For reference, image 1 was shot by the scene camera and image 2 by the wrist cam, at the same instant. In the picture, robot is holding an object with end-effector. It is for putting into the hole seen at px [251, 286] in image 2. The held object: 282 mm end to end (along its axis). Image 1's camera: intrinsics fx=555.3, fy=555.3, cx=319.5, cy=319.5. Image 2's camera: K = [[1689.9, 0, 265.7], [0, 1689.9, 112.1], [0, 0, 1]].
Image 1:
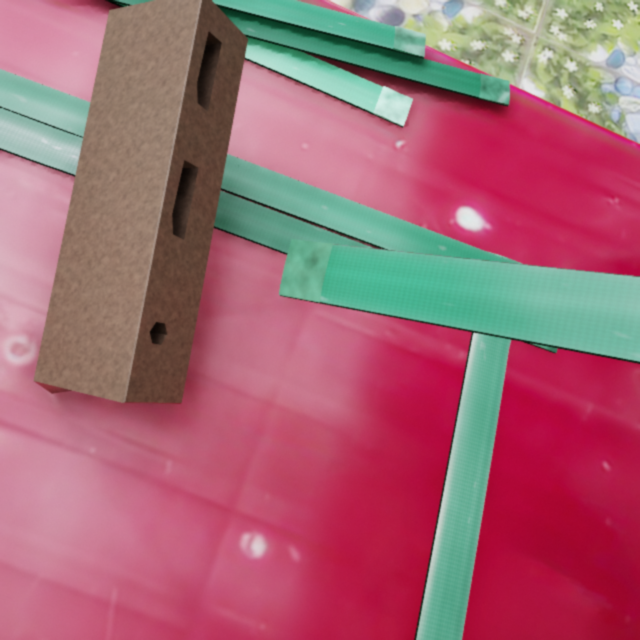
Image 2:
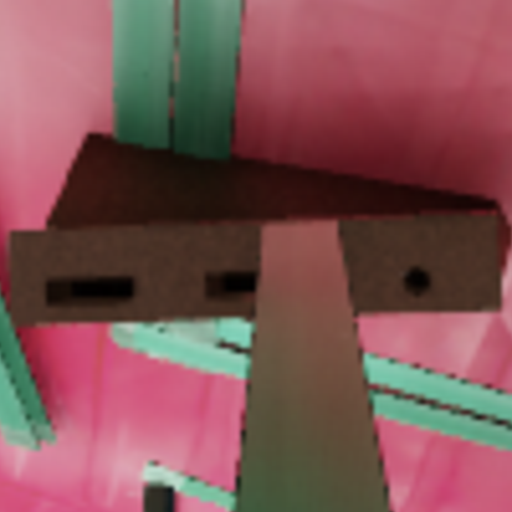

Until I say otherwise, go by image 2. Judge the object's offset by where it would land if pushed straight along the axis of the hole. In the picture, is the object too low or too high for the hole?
It's too high in the picture.
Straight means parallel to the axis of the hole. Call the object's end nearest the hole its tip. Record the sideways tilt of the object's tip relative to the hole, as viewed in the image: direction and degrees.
Left, 5.1°
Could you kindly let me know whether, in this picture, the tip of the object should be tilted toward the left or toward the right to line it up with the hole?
The tip should be tilted toward the right.
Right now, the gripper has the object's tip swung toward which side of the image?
Left
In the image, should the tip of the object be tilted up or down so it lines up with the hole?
down
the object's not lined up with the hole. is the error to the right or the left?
to the right
